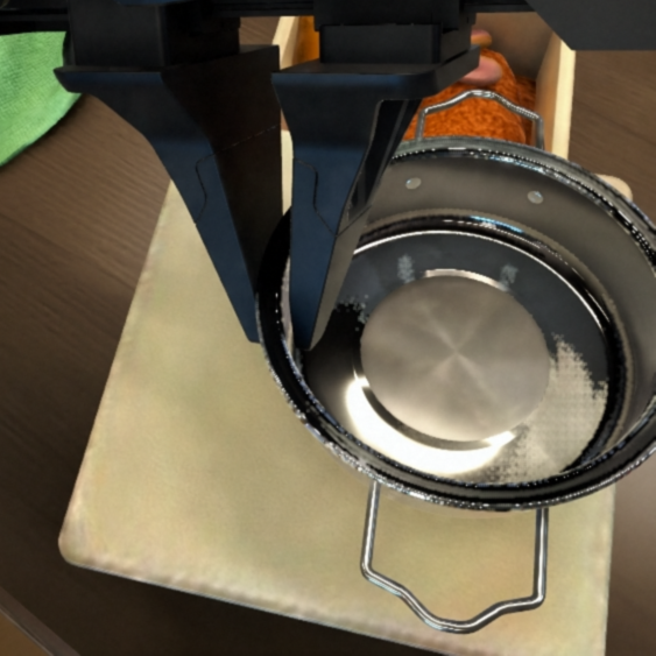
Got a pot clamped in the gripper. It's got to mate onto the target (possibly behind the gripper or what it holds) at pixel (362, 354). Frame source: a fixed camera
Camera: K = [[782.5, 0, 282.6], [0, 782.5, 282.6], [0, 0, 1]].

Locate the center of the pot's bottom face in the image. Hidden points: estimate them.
[453, 354]
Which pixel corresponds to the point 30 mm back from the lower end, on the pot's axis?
[471, 293]
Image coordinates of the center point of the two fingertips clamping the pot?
[291, 339]
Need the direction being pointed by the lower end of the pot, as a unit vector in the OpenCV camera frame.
[0.04, 0.54, 0.84]
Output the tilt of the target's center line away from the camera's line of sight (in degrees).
18 degrees
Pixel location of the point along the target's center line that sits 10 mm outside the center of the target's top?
[363, 343]
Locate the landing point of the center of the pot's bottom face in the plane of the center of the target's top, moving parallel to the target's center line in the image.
[443, 380]
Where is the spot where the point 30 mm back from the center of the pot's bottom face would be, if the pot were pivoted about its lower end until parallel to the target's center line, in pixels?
[469, 313]
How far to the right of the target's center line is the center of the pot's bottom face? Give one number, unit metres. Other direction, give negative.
0.0244
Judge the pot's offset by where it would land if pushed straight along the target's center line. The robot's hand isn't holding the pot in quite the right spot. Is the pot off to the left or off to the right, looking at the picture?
It's off to the right.
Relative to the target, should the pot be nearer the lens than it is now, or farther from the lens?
Farther
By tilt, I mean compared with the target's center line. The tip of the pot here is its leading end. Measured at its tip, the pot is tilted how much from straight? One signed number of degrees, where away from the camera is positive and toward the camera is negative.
-10°
